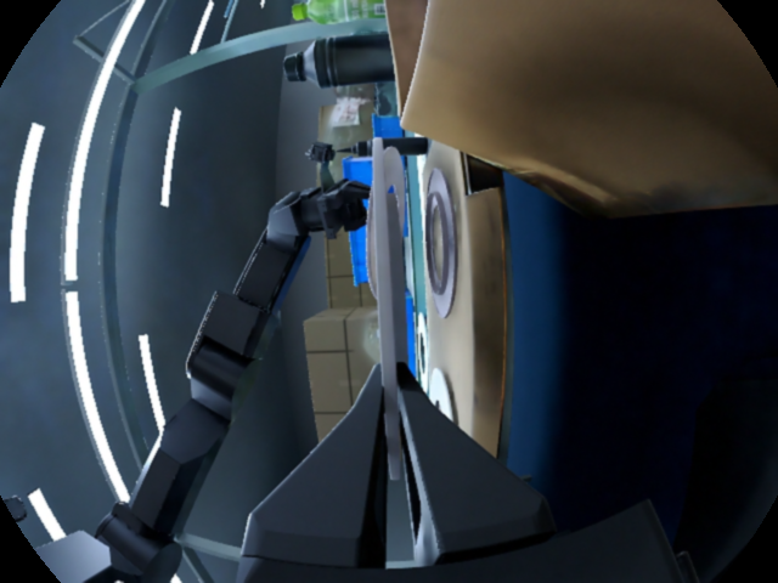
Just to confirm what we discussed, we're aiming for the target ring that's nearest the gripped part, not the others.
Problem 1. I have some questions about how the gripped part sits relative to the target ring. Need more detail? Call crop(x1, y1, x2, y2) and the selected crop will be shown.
crop(320, 70, 560, 310)
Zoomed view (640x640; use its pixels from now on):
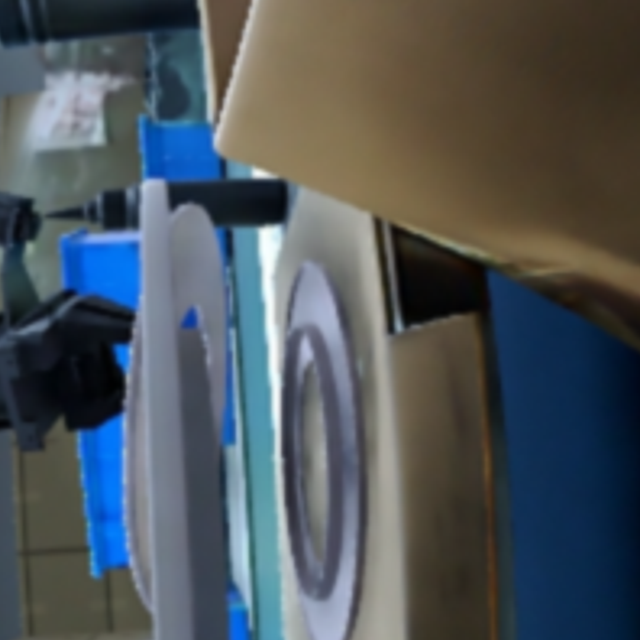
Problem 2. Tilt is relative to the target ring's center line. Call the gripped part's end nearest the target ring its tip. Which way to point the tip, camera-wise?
Away from the camera.
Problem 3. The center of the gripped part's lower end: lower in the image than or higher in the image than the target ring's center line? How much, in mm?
Higher, 27.9 mm
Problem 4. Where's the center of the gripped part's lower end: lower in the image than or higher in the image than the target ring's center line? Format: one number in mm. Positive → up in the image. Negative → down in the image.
27.9
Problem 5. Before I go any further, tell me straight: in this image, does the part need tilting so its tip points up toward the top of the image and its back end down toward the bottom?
Yes
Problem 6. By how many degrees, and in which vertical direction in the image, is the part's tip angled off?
8° down
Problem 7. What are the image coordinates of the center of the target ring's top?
(300, 462)
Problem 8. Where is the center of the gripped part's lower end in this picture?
(191, 410)
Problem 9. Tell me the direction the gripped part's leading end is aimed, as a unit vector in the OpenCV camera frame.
[0.97, 0.12, -0.19]
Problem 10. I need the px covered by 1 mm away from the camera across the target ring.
0.3
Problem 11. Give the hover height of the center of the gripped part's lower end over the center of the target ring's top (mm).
52.5 mm
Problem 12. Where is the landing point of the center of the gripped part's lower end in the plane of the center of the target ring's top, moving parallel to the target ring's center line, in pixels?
(299, 405)
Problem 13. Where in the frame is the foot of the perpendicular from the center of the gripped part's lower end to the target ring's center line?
(194, 467)
